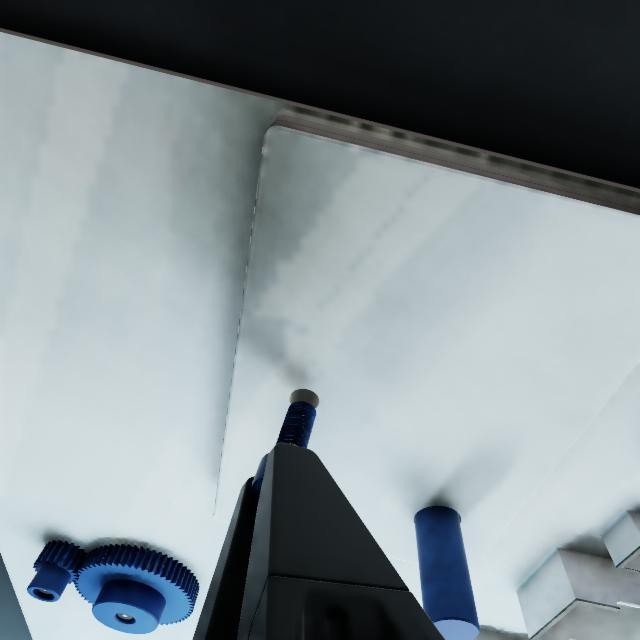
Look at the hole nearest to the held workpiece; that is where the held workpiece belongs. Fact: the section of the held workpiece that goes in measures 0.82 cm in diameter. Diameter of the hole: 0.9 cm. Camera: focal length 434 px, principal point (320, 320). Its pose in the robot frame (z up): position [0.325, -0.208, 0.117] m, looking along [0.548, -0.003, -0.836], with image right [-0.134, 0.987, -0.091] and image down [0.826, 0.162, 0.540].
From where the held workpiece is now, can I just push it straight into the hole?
No. Tilt the held workpiece's back end 6° right, pivoting on its leading end. Shift the held workpiece 2.4 mm farther from the camera. Then slide it straight in.

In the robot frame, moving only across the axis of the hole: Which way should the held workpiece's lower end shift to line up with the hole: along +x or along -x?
+x

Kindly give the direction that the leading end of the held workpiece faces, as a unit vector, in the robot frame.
[0.00, 0.10, -1.00]

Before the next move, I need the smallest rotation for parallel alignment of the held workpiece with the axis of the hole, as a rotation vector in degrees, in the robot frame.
[-6, 0, 0]
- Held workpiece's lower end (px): (302, 410)
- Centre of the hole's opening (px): (304, 400)
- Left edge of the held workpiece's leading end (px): (288, 407)
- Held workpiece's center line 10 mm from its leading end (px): (294, 436)
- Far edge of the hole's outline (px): (302, 410)

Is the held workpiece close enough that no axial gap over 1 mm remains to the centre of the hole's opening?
No
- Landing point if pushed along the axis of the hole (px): (305, 394)
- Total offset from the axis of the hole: 2.4 mm
